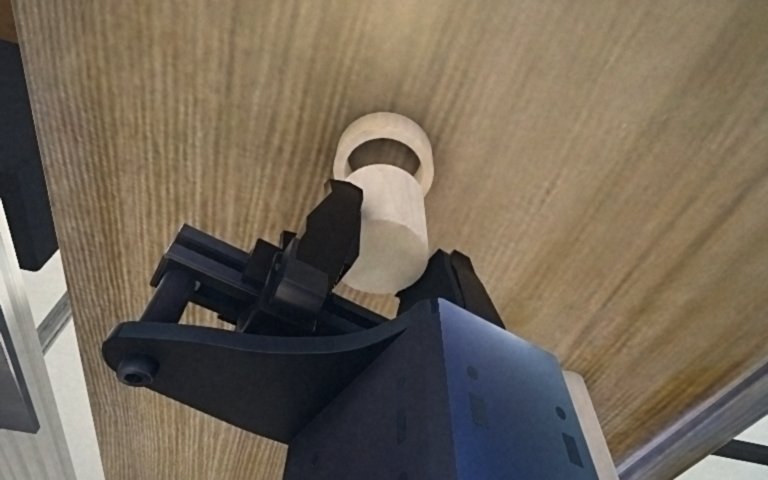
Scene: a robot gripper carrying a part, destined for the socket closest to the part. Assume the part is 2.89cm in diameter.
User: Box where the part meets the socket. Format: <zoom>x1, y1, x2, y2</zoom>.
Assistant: <zoom>270, 70, 540, 340</zoom>
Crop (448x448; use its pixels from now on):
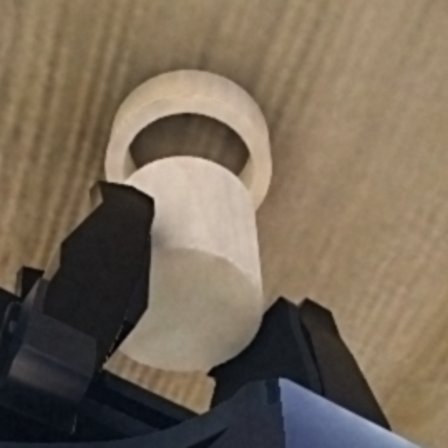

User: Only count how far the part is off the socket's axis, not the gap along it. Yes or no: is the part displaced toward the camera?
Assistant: Yes

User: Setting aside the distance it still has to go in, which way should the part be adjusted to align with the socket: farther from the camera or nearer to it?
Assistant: Farther
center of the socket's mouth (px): (188, 173)
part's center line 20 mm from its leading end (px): (181, 278)
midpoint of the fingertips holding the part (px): (183, 279)
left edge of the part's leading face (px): (112, 215)
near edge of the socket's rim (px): (191, 113)
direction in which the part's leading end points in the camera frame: [0.01, -0.61, 0.79]
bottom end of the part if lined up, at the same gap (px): (183, 254)
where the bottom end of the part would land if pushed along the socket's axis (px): (188, 139)
